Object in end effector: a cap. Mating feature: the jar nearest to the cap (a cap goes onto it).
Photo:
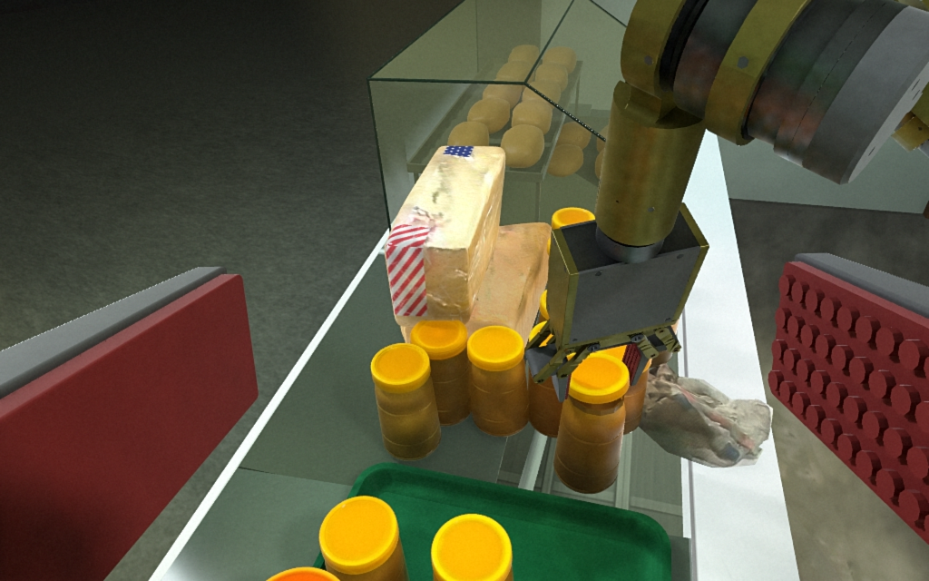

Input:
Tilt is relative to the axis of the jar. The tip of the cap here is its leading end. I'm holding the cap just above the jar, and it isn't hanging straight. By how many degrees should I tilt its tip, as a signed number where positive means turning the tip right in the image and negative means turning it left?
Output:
-7°
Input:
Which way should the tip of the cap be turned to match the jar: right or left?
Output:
Left
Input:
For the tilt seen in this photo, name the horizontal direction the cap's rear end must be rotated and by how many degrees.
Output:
Right, 7°
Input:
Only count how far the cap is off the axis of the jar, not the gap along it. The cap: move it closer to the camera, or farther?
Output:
Farther
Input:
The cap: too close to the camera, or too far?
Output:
Too close
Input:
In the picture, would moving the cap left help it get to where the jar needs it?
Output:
No
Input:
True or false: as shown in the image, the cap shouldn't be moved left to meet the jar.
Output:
True
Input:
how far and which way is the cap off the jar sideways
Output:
1.5 mm left
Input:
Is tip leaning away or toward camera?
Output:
toward
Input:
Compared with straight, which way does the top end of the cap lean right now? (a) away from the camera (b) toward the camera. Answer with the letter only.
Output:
a
